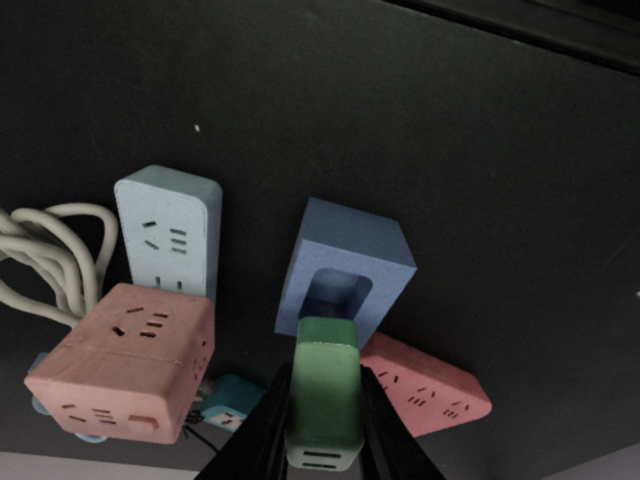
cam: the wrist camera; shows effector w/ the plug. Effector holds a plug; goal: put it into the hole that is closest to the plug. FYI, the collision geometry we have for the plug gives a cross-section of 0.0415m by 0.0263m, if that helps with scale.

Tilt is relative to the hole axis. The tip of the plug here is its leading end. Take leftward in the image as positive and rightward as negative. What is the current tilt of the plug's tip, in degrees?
-2°
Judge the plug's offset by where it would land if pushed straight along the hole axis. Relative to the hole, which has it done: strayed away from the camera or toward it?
away
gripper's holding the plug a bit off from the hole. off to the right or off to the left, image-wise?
to the left
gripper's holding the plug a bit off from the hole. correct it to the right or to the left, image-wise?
to the right
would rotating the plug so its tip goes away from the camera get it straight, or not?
yes
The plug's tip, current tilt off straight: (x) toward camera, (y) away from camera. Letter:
x
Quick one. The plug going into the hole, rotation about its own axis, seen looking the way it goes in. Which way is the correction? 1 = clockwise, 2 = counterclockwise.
1
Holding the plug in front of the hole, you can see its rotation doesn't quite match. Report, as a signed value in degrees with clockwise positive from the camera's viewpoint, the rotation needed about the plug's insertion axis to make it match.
+13 degrees
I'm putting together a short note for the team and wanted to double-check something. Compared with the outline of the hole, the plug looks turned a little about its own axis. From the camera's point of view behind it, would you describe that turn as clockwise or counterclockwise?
Counterclockwise
